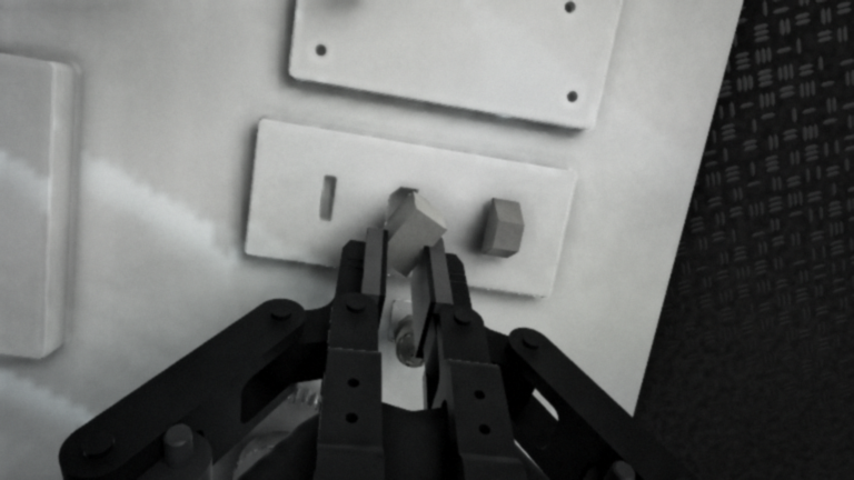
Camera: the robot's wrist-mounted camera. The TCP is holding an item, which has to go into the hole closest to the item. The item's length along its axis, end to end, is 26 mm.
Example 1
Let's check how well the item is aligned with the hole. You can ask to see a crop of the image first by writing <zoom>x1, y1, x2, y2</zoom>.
<zoom>350, 140, 470, 260</zoom>
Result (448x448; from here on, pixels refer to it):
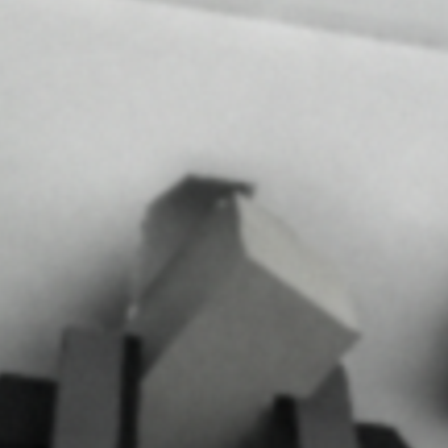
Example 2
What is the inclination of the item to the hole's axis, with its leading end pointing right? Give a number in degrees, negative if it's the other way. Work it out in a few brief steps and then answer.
Leading end at (211, 273)
20 mm back along its center line: (223, 359)
If it were straight, that would be at (219, 310)
The difference has a component of 3.3 px right
At about 11.47 px/mm, that's 3.3 / 11.47 = 0.3 mm
Its rear end leans asin(0.3 / 20) = 1° that way, so its leading end points left
Answer: -1
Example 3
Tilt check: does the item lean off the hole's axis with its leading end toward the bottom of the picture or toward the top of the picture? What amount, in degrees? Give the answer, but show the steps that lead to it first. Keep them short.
Leading end at (211, 273)
20 mm back along its center line: (223, 359)
If it were straight, that would be at (219, 310)
The difference has a component of 49.4 px toward the bottom of the picture
At about 11.26 px/mm, that's 49.4 / 11.26 = 4.4 mm
Its rear end leans asin(4.4 / 20) = 13° that way, so its leading end points toward the top of the picture
Answer: 13 degrees up
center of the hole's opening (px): (188, 270)
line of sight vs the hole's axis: 9 degrees
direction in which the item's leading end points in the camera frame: [-0.08, -0.42, 0.90]
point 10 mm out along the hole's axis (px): (190, 287)
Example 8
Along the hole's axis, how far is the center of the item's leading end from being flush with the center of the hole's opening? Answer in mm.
Unclear when looking along the axis: about 0 to 11 mm. A side view would help.
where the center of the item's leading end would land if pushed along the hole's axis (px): (210, 265)
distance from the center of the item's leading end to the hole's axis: 2.2 mm
